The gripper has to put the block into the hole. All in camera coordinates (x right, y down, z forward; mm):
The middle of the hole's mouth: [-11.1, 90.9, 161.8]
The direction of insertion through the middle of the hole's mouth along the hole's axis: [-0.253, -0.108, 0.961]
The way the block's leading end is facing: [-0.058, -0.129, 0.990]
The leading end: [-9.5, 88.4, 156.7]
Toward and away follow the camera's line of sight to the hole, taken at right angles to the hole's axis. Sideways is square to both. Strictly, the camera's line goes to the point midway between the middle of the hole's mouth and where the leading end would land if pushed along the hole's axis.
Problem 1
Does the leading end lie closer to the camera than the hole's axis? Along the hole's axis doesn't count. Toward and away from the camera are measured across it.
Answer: Yes
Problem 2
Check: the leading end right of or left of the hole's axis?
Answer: Right
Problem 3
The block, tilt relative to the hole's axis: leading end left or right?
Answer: Right
